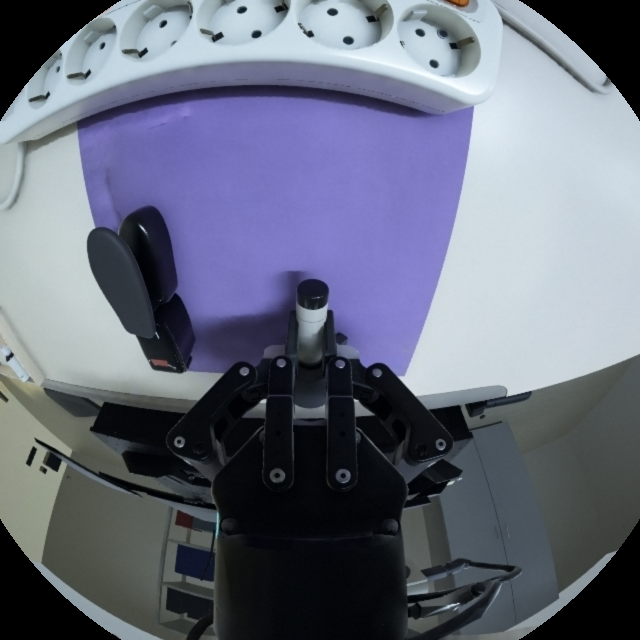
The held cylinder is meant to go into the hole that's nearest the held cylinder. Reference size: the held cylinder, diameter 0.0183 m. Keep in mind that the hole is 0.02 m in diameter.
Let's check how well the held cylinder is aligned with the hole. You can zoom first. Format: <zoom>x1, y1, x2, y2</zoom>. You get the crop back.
<zoom>240, 250, 370, 380</zoom>
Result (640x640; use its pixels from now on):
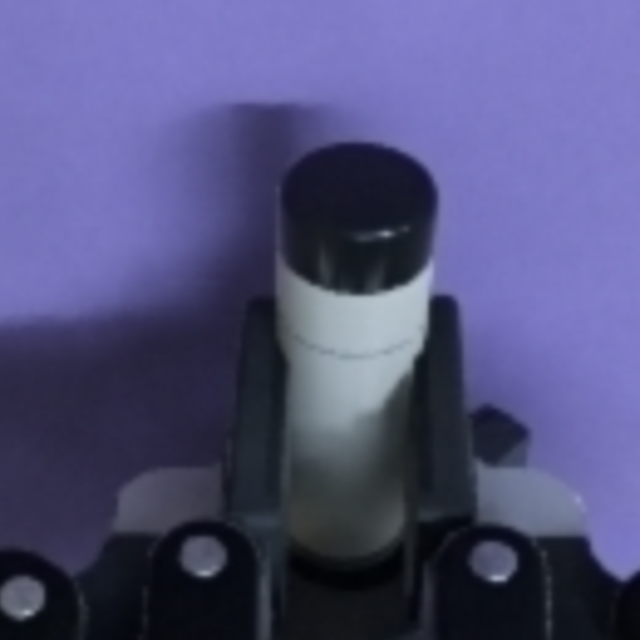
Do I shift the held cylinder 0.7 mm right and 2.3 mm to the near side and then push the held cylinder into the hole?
No. Tilt the held cylinder's rear end 4.8 degrees to the far side, pivoting on its leading end. Then make that move, and guide it straight in.
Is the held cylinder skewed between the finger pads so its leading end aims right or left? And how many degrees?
Left, 0.8 degrees
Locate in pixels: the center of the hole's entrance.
(347, 537)
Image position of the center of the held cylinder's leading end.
(342, 521)
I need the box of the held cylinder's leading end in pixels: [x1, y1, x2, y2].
[279, 473, 406, 572]
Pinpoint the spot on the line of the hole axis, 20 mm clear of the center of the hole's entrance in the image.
(350, 435)
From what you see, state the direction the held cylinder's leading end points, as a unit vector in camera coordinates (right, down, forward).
[-0.06, 0.72, 0.69]
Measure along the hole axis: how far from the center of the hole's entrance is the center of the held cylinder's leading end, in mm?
0.9 mm
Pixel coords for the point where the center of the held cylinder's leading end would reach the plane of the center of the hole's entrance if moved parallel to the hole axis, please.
(342, 525)
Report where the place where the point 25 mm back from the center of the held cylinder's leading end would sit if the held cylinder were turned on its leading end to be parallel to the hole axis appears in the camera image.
(346, 389)
